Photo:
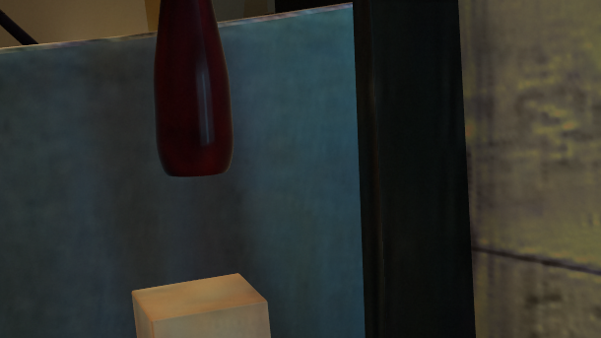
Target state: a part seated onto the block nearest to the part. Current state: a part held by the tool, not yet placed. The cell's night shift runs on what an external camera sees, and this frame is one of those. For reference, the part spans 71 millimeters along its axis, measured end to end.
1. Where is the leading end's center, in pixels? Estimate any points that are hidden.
[196, 172]
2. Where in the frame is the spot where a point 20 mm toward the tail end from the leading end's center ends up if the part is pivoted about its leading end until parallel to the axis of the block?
[187, 90]
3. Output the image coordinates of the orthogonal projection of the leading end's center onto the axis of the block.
[183, 172]
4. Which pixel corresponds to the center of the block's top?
[197, 295]
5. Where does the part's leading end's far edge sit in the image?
[195, 168]
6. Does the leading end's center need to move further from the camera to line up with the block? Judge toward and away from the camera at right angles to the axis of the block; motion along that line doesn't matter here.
yes
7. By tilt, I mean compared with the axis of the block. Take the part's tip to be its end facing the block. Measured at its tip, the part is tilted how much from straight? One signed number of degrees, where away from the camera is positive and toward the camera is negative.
-4°
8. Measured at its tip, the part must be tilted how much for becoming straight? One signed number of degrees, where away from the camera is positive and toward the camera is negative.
+4°
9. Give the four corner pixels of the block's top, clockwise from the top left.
[130, 289], [239, 271], [268, 300], [150, 320]
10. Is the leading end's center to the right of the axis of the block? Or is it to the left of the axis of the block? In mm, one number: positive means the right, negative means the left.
+3.1
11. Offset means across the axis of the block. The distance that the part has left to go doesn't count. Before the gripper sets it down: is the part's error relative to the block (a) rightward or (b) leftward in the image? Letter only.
a
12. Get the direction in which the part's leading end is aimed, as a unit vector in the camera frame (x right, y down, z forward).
[0.06, 0.99, 0.16]
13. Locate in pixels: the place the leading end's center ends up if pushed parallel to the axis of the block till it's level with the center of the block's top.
[209, 295]
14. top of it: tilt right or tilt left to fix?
left
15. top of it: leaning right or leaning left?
right
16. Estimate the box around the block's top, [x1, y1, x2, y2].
[130, 271, 268, 320]
